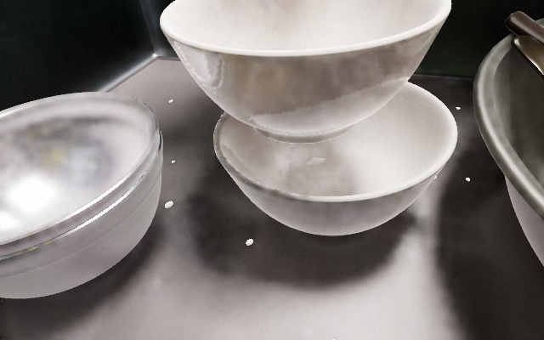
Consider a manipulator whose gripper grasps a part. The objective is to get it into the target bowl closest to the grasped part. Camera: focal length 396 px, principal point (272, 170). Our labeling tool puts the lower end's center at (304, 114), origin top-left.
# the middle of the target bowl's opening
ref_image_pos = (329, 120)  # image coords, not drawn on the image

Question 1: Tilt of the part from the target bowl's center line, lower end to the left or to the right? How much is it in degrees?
Left, 2 degrees

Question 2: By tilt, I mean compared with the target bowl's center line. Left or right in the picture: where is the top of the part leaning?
Right

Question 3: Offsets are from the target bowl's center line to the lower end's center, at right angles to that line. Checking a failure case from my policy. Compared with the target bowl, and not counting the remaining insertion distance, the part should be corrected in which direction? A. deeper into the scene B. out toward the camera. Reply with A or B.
B

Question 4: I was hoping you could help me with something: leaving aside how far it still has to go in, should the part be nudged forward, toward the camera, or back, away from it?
forward

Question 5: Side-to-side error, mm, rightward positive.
-12 mm
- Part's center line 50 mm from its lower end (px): (300, 8)
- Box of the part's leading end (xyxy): [249, 89, 360, 145]
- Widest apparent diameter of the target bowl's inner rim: 233 px
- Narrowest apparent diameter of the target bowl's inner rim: 122 px
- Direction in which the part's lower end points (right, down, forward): [0.07, 0.79, 0.61]
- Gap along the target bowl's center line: 3 mm
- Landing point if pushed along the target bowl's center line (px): (304, 119)
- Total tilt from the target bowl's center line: 2 degrees
